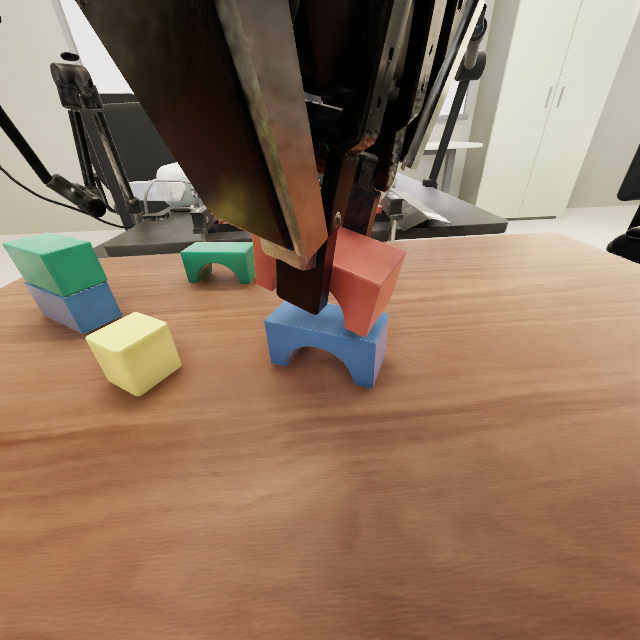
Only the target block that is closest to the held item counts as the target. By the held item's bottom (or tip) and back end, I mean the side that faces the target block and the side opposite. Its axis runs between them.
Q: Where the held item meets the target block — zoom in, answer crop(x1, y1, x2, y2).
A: crop(230, 150, 450, 370)
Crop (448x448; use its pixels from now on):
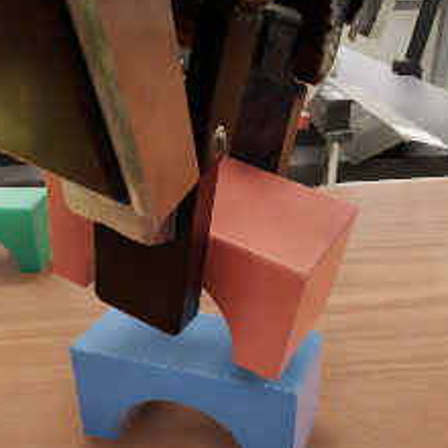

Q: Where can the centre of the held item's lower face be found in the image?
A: (188, 291)

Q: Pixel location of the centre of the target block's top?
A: (196, 339)

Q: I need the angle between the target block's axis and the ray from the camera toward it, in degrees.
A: 59°

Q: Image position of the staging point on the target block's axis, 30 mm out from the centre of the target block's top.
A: (191, 228)

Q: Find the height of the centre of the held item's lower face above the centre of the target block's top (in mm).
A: 15.1 mm

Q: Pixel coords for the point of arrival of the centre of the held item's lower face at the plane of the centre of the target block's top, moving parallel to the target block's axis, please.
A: (190, 345)

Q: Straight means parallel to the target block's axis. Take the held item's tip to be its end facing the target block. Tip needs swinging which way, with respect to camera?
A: Toward the camera.

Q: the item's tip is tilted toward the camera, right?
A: no

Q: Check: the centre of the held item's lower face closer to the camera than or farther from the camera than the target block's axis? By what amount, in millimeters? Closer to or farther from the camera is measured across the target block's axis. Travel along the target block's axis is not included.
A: Closer, 2.8 mm

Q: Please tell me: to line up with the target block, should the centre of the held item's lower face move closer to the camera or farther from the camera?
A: Farther

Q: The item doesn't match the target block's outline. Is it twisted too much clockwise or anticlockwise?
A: clockwise

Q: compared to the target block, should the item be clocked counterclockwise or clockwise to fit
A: counterclockwise

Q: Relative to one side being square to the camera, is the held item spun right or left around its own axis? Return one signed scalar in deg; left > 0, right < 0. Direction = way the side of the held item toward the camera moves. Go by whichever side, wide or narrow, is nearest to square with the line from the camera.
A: +26

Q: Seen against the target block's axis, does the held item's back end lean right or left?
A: Right

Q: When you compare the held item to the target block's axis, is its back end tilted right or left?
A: Right
